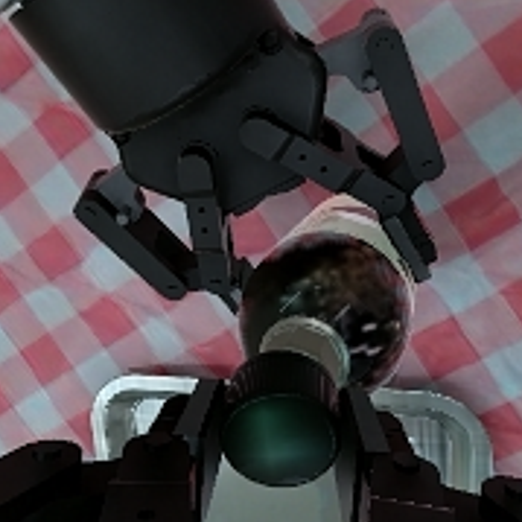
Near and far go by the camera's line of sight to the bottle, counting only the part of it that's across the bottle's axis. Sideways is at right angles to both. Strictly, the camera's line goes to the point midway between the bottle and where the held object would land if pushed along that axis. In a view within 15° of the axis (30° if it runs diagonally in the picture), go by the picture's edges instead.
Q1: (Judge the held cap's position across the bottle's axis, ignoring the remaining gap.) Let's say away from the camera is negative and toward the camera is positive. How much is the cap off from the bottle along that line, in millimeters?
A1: +3.4 mm

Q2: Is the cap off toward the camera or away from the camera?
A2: toward the camera

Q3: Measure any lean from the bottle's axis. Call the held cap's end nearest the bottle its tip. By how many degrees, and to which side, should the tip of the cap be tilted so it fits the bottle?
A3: 14° to the right
